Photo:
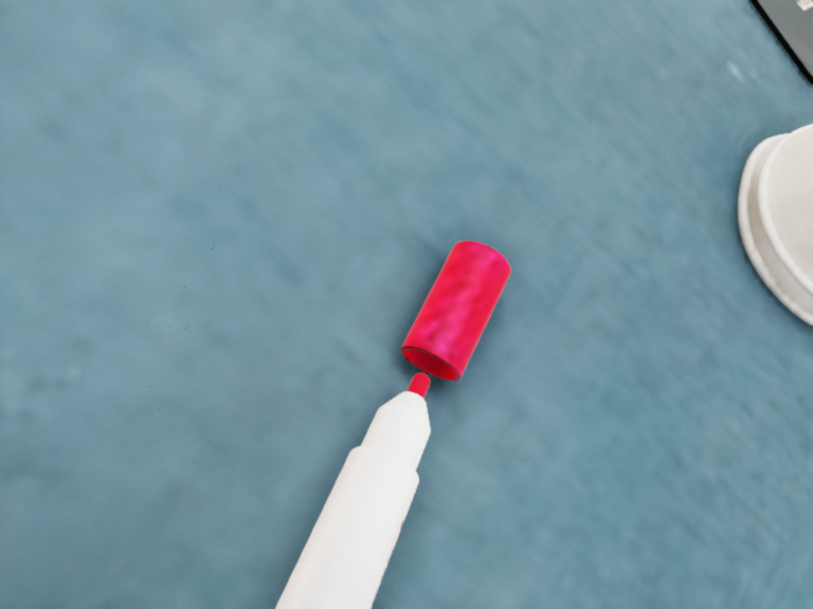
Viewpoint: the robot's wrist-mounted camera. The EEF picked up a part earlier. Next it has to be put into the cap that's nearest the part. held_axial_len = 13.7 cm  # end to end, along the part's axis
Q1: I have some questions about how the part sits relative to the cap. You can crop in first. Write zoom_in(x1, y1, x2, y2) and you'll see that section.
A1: zoom_in(280, 270, 510, 500)
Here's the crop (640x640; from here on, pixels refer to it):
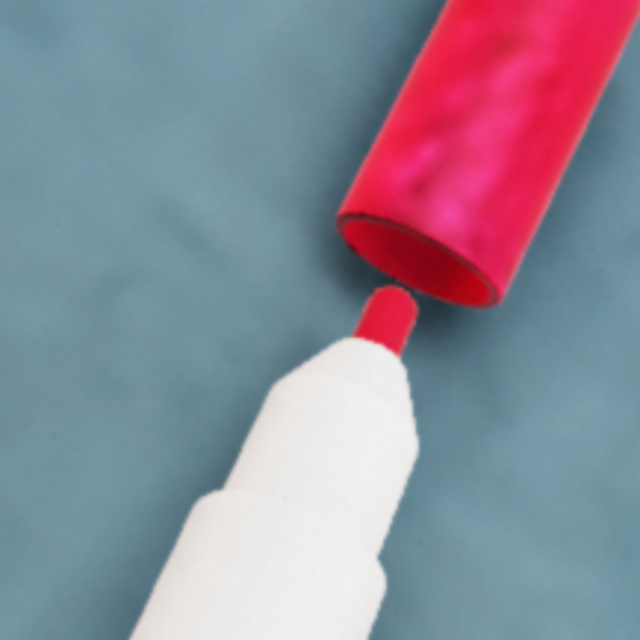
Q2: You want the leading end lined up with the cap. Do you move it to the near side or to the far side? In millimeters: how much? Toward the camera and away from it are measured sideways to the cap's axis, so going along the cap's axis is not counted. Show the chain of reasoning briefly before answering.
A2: Leading end at [398, 294], cap at [416, 263]
Gap along the axis ≈ 5.0 mm
Pushed straight in, it lands at [424, 241]
Its miss has a component of 23.0 px to the near side
Scale that way ≈ 3.6 px/mm
Offset = 23.0 / 3.6 = 6.4 mm
Answer: 6.4 mm to the far side
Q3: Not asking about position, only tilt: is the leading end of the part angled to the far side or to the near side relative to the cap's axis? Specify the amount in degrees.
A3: 20° to the far side
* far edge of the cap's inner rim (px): [406, 283]
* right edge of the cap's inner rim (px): [489, 300]
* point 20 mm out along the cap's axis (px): [309, 477]
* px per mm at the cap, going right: 11.9
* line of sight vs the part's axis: 54°
